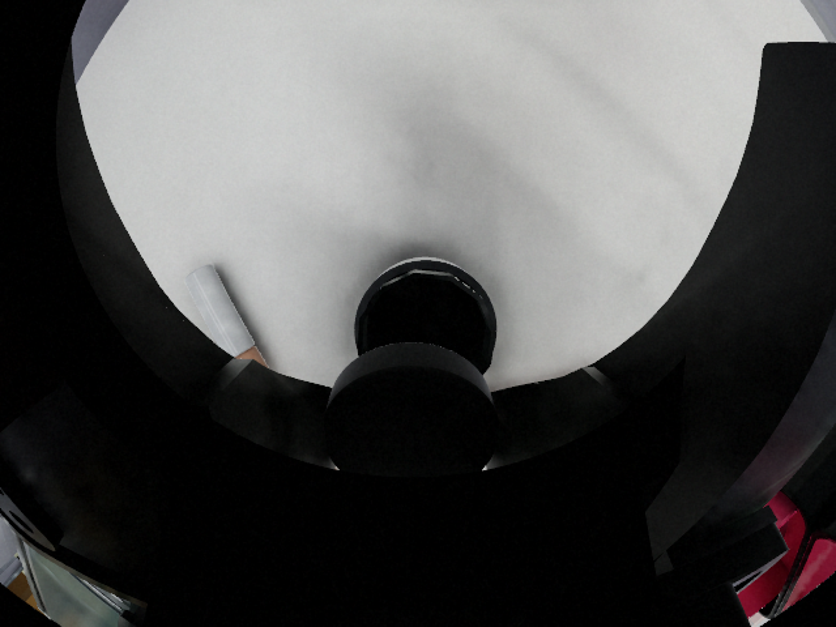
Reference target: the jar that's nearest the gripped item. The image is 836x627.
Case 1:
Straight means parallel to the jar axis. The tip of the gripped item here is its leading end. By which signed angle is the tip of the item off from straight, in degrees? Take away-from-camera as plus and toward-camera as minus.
-11.1°

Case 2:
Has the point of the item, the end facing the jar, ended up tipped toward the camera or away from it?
Toward the camera

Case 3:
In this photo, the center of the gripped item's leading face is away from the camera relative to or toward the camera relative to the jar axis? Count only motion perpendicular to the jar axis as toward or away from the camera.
away

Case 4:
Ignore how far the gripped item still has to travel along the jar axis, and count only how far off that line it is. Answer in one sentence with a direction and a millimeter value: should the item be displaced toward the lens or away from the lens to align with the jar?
It should be displaced 19.1 mm toward the lens.
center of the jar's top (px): (426, 343)
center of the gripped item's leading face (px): (410, 413)
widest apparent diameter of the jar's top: 138 px
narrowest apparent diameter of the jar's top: 131 px
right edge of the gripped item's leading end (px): (491, 410)
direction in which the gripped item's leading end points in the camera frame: [-0.02, -0.40, 0.92]
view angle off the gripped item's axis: 38.8°
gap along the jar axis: 7.6 mm
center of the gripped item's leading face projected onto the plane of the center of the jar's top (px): (411, 401)
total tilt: 11.2°
